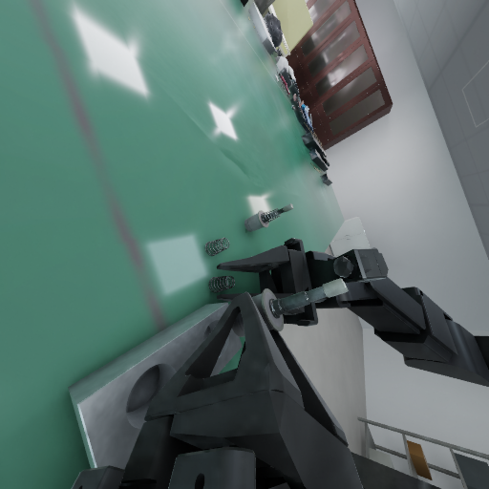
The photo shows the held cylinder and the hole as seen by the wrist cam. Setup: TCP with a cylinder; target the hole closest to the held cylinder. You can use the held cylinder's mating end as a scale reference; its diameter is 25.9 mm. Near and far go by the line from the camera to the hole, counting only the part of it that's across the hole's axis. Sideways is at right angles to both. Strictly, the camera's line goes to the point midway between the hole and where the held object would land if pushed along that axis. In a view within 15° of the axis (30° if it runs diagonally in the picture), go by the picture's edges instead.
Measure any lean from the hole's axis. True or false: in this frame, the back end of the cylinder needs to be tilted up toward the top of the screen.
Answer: False

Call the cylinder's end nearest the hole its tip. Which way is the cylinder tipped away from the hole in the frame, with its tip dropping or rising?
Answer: dropping

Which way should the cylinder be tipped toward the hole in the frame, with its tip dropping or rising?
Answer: rising

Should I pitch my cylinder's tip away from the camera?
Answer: Yes.

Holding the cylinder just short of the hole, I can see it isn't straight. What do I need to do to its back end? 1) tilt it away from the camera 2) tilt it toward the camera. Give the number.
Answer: 2

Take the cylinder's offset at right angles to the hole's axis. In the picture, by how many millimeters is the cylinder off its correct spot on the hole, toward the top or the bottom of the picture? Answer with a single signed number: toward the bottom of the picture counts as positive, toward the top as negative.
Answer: -14.0 mm
